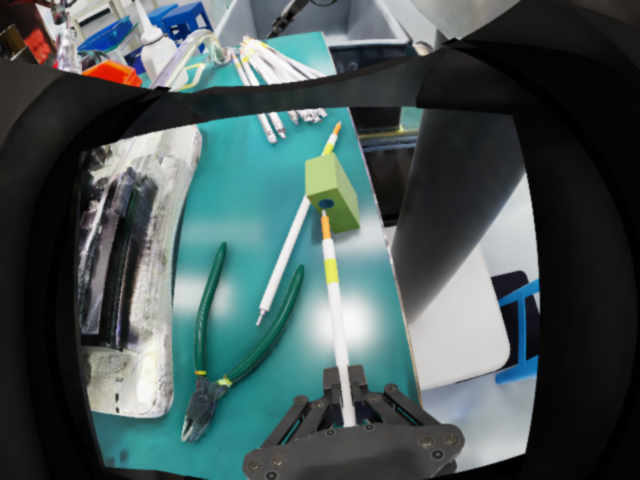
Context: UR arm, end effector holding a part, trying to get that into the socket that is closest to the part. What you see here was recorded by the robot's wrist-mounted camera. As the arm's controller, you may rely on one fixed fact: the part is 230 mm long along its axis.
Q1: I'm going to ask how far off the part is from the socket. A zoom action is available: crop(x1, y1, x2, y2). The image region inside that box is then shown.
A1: crop(270, 170, 370, 270)
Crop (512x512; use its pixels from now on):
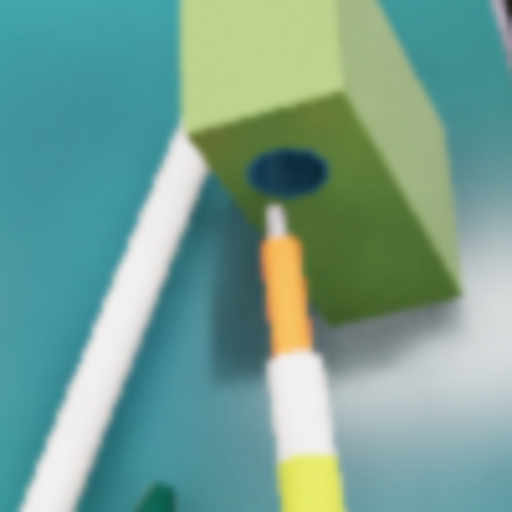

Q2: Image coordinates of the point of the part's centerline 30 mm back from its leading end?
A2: (298, 395)

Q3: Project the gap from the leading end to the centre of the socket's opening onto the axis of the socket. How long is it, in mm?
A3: 2.5 mm

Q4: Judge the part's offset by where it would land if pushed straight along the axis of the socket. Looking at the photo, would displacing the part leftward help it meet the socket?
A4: No

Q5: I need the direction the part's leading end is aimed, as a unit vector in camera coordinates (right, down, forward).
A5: [-0.10, -0.87, 0.48]

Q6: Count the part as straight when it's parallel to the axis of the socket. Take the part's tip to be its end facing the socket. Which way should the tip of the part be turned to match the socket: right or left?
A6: Right

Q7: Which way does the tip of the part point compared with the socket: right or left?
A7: Left

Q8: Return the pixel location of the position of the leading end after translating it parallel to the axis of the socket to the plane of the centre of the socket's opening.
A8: (274, 195)

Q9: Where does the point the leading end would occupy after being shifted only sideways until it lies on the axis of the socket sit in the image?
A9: (288, 187)

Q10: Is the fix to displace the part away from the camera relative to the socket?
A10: No

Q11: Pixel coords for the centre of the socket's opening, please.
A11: (288, 173)
